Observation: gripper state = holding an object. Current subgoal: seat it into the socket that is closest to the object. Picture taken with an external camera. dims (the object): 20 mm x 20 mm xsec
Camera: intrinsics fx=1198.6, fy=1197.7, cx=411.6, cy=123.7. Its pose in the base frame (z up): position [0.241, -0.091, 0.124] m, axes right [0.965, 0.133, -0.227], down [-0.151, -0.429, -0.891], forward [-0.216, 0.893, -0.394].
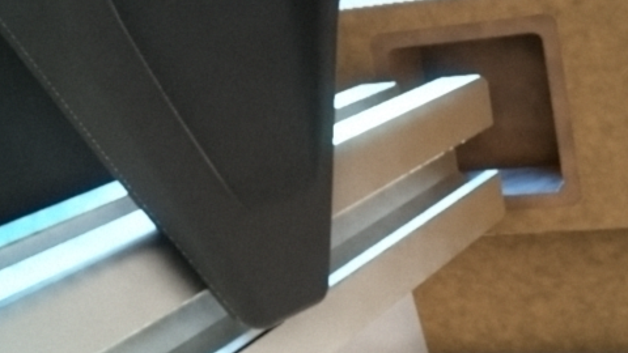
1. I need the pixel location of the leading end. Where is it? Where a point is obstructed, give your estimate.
(429, 151)
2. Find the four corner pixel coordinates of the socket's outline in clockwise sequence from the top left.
(386, 49), (541, 31), (564, 190), (412, 201)
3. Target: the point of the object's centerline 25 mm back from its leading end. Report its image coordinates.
(346, 199)
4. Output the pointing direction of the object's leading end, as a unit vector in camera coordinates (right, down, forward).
[0.41, -0.20, 0.89]
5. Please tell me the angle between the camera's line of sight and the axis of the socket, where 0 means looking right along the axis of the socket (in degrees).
22
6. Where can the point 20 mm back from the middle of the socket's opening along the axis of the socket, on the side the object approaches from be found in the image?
(432, 157)
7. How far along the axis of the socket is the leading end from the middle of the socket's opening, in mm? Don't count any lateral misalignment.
10 mm
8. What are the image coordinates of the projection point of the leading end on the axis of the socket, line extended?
(454, 137)
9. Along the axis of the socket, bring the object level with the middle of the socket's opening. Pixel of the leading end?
(450, 133)
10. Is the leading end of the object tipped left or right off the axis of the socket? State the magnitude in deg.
6° right
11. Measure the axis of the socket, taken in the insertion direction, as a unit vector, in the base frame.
[0.15, 0.97, -0.21]
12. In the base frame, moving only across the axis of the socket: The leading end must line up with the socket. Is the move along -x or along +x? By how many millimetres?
4 mm +x
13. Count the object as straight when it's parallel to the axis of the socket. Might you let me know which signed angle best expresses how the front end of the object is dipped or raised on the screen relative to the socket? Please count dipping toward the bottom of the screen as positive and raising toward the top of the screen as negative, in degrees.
+2°
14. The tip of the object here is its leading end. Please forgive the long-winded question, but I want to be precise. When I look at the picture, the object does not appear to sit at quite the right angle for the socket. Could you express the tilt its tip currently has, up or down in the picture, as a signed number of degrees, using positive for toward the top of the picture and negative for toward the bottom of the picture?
-2°
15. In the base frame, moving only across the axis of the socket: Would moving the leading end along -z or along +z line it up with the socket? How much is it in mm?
2 mm +z
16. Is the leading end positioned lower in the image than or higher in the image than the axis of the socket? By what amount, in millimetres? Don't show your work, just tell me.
2 mm lower
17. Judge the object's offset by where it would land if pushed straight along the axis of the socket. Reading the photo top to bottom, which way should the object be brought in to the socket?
Toward the top
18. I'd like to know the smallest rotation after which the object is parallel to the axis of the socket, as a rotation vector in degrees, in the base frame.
[3, 1, 5]
